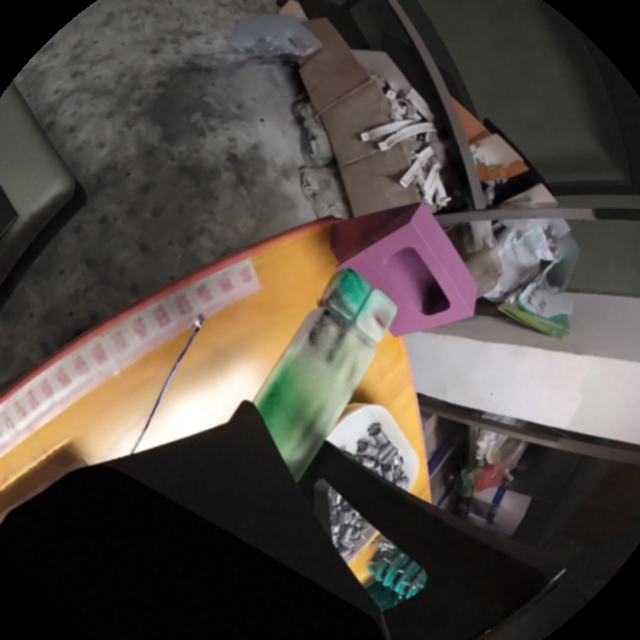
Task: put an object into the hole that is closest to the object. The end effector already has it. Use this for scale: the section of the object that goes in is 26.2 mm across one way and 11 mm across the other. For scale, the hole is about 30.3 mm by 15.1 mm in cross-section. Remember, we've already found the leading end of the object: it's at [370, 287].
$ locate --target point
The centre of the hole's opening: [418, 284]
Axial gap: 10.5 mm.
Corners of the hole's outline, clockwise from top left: [380, 260], [411, 244], [454, 308], [423, 317]
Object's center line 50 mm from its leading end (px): [297, 409]
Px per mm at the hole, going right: 2.6
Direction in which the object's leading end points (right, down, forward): [0.52, -0.82, 0.25]
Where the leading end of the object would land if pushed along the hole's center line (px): [380, 272]
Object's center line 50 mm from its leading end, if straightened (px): [294, 400]

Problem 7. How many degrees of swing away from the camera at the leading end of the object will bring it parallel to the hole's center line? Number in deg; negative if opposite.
20

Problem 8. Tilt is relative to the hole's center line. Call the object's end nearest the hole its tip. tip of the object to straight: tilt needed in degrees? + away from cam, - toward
+20°

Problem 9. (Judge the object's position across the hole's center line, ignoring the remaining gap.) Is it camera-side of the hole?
No.

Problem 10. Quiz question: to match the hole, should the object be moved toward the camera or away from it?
Toward it

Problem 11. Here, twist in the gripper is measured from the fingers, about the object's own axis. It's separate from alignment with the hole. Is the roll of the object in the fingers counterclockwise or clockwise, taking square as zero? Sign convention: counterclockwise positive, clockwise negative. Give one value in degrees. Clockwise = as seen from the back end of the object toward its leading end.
-3
